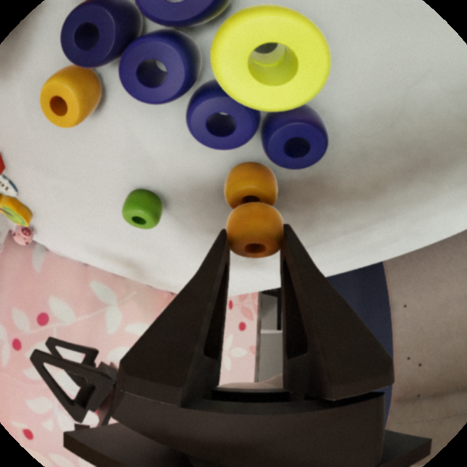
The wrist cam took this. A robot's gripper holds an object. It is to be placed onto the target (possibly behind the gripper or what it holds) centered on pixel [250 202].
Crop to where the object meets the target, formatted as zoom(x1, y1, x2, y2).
zoom(210, 170, 310, 270)
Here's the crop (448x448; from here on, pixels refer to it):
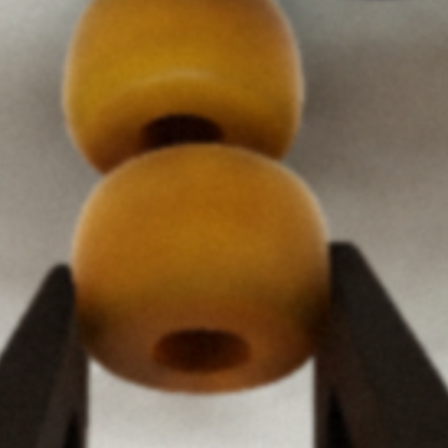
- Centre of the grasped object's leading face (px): (201, 206)
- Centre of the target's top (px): (181, 144)
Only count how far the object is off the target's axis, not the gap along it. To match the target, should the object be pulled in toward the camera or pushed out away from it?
Pulled in
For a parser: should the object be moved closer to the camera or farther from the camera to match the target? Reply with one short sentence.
It should be moved closer to the camera.
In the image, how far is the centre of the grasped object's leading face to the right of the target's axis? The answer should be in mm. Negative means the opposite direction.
+2.3
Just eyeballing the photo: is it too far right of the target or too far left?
It's too far right.
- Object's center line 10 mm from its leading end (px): (201, 282)
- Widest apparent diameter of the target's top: 218 px
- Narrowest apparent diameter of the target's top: 133 px
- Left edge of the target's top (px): (72, 143)
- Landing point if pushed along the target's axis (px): (201, 162)
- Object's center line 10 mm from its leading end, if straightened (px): (200, 282)
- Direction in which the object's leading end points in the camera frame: [0.05, -0.87, 0.49]
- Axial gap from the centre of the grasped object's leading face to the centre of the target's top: 6.2 mm
